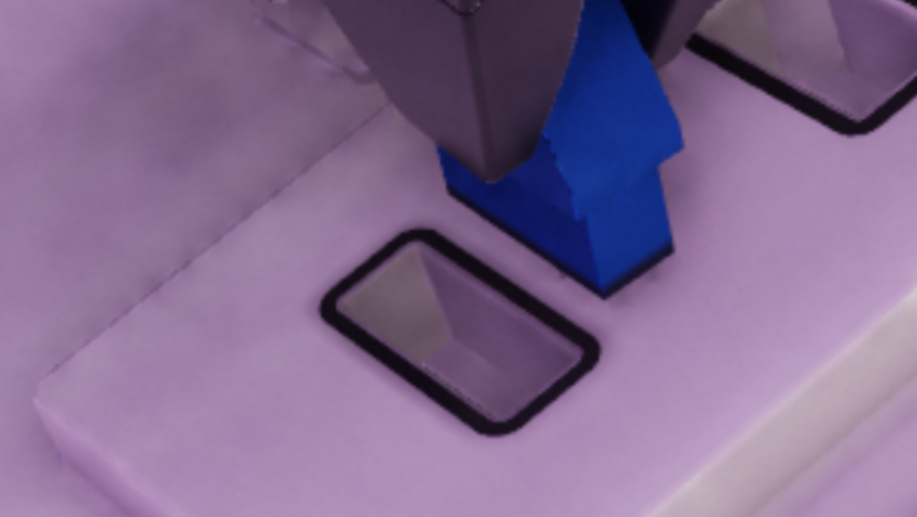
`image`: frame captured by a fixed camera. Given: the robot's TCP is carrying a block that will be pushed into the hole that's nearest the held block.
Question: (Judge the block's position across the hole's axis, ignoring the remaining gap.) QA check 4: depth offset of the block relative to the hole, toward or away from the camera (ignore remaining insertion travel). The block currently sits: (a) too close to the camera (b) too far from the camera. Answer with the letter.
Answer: b
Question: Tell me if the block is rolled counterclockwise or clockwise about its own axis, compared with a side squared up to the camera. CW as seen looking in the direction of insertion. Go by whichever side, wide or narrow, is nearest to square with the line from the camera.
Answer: Counterclockwise
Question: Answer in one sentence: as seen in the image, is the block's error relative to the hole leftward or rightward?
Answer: Its error is rightward.
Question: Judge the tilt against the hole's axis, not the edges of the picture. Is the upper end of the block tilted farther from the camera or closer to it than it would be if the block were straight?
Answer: farther
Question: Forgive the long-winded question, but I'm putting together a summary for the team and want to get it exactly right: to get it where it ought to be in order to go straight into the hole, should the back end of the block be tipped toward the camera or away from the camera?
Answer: Toward
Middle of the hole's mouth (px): [456, 328]
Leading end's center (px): [559, 222]
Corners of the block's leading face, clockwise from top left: [447, 194], [516, 147], [676, 251], [604, 300]
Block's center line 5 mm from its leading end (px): [547, 170]
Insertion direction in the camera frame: [0.34, 0.67, 0.66]
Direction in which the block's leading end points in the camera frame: [0.25, 0.72, 0.65]
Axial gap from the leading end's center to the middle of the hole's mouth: 2.9 mm
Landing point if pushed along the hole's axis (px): [569, 249]
